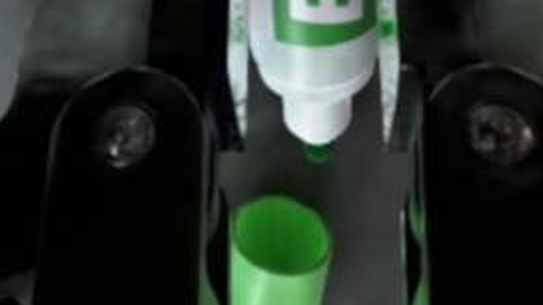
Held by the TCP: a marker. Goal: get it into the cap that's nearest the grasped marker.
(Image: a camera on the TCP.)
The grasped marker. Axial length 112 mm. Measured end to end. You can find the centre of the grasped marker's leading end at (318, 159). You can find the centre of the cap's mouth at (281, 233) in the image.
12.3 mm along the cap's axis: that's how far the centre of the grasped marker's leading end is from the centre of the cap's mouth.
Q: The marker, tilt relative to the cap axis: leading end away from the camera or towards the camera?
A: Away

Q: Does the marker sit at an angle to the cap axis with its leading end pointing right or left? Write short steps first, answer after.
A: Leading end at (318, 159)
20 mm back along its center line: (316, 56)
If it were straight, that would be at (348, 47)
The difference has a component of 28.9 px left
At about 7.56 px/mm, that's 28.9 / 7.56 = 3.8 mm
Its back end leans asin(3.8 / 20) = 11° that way, so its leading end points right
=> Right

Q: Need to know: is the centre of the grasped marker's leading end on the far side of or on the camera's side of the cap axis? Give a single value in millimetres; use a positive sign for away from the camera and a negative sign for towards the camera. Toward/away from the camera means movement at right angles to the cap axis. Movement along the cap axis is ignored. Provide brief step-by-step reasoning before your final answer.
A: Leading end at (318, 159), cap at (281, 233)
Gap along the axis ≈ 12.3 mm
Pushed straight in, it lands at (301, 220)
Its miss has a component of 18.2 px away from the camera
Scale that way ≈ 5.06 px/mm
Offset = 18.2 / 5.06 = 3.6 mm
=> 3.6
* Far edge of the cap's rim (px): (291, 200)
